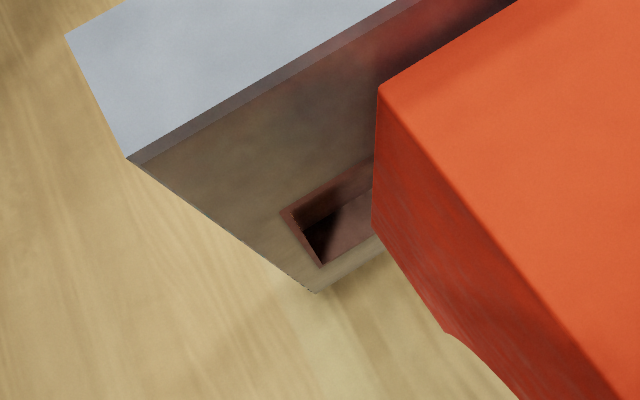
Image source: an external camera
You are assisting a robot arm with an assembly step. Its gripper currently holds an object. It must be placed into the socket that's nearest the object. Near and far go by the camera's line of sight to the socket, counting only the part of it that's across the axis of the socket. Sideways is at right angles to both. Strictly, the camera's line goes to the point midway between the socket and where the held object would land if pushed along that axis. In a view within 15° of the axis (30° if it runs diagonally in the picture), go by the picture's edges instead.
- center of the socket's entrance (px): [367, 211]

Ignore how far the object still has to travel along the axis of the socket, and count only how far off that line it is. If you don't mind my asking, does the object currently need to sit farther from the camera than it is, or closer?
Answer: farther

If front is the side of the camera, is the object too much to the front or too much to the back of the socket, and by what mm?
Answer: Too much to the front, 27.4 mm.
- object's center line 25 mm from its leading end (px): [521, 233]
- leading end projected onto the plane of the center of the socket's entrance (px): [437, 129]

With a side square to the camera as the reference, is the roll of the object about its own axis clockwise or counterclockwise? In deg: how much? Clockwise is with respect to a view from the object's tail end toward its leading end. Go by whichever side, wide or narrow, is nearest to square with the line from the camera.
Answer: 23° clockwise

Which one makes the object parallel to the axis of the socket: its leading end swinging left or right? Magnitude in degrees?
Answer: 1° right

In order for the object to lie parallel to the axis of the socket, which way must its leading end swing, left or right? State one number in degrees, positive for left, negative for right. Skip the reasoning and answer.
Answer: -1
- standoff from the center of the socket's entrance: 2.2 mm
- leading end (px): [443, 136]
